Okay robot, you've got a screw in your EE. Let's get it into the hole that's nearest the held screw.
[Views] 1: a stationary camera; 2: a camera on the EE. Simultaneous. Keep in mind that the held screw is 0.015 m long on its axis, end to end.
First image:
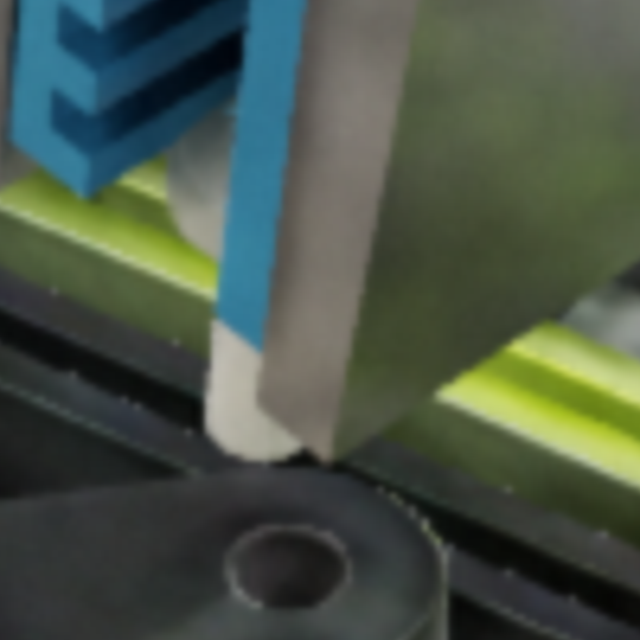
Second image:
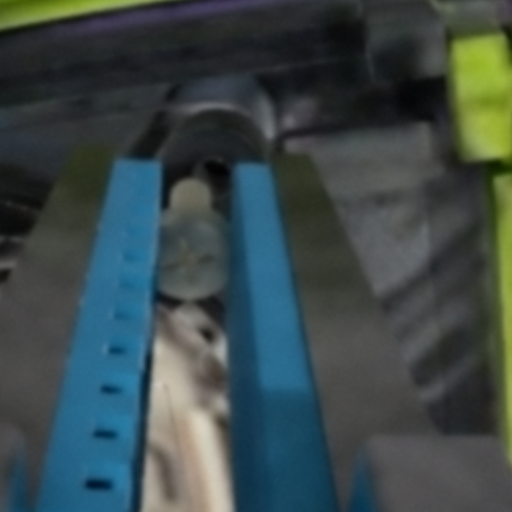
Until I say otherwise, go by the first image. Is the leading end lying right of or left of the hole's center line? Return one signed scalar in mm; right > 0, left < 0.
-1.2
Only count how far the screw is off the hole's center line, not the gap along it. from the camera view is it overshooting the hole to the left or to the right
to the left
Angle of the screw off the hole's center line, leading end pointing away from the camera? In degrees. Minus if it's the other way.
+6
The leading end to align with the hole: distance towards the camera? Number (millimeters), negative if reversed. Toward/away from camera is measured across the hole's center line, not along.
+1.1
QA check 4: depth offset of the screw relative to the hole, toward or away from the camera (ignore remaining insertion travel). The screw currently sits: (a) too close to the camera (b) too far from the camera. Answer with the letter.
b
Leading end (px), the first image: (258, 428)
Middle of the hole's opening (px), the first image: (287, 566)
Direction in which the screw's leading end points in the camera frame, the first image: [-0.04, 0.69, 0.73]
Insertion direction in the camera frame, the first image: [0.02, 0.77, 0.64]
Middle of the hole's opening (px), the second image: (213, 178)
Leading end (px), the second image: (190, 195)
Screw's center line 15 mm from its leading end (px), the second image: (188, 260)
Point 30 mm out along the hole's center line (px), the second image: (171, 300)
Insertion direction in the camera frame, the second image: [0.13, -0.37, 0.92]
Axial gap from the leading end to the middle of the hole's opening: 5.8 mm
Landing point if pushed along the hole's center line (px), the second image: (197, 177)
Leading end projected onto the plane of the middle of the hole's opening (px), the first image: (256, 545)
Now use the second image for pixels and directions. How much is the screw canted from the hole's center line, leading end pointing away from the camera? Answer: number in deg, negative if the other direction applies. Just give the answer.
0
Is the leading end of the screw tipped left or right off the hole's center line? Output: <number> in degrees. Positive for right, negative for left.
-7
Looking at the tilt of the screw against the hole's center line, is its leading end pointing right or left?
Left
